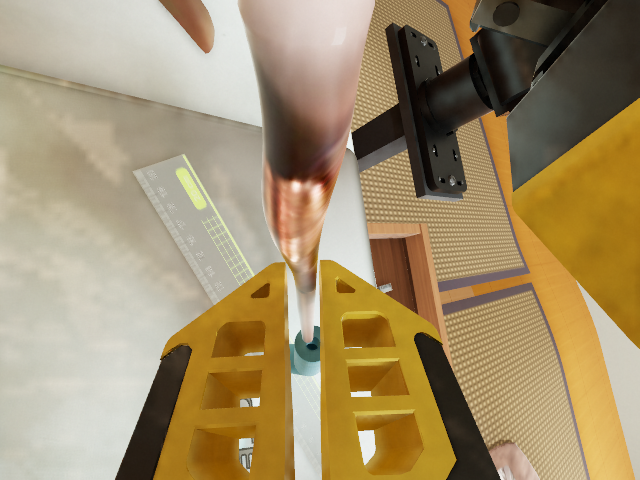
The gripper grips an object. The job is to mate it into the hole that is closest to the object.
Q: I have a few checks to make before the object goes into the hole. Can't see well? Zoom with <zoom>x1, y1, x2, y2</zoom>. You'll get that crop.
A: <zoom>260, 270, 360, 370</zoom>
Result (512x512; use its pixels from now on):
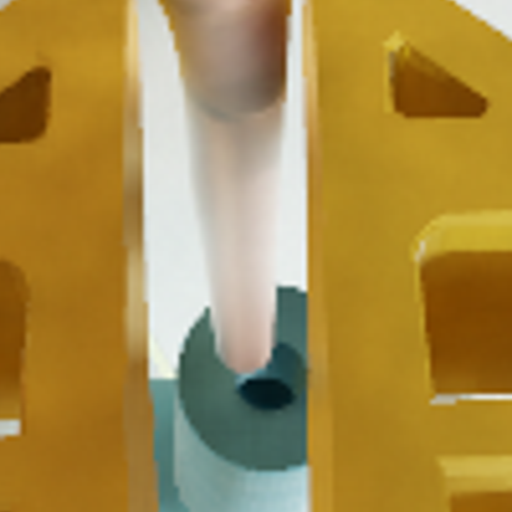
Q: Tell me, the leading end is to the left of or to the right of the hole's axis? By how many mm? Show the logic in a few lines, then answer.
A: Leading end at (243, 352), hole at (270, 374)
Gap along the axis ≈ 0.8 mm
Pushed straight in, it lands at (243, 354)
Its miss has a component of 27.4 px to the left
Scale that way ≈ 11.33 px/mm
Offset = 27.4 / 11.33 = 2.4 mm
Final answer: 2.4 mm left
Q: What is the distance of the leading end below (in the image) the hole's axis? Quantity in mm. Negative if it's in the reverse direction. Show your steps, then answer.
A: Leading end at (243, 352), hole at (270, 374)
Gap along the axis ≈ 0.8 mm
Pushed straight in, it lands at (243, 354)
Its miss has a component of 20.1 px toward the top of the picture
Scale that way ≈ 11.47 px/mm
Offset = 20.1 / 11.47 = 1.8 mm
Final answer: -1.8
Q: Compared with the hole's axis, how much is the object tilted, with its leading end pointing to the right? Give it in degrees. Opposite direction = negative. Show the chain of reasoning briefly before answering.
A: Leading end at (243, 352)
50 mm back along its center line: (265, 155)
If it were straight, that would be at (274, 152)
The difference has a component of 8.6 px to the left
At about 15.7 px/mm, that's 8.6 / 15.7 = 0.5 mm
Its tail end leans asin(0.5 / 50) = 1° that way, so its leading end points to the right
Final answer: 1
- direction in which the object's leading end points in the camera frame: [-0.06, 0.50, 0.87]
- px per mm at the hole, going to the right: 11.3
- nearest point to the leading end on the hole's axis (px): (271, 372)
